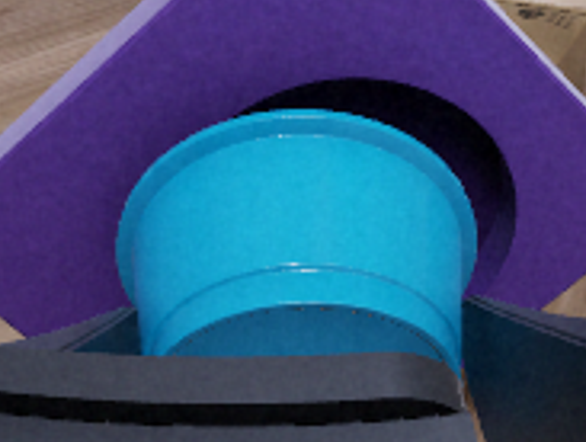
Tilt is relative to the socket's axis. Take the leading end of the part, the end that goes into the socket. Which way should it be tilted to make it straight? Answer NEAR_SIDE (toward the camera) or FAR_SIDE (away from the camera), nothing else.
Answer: FAR_SIDE
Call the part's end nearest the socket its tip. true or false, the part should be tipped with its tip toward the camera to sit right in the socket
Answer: false
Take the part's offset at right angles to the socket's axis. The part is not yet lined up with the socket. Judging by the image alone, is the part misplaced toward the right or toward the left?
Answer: Toward the left
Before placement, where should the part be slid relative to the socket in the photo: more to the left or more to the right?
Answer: It should be slid more to the right.
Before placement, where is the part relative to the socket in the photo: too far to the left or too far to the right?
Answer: It's too far to the left.
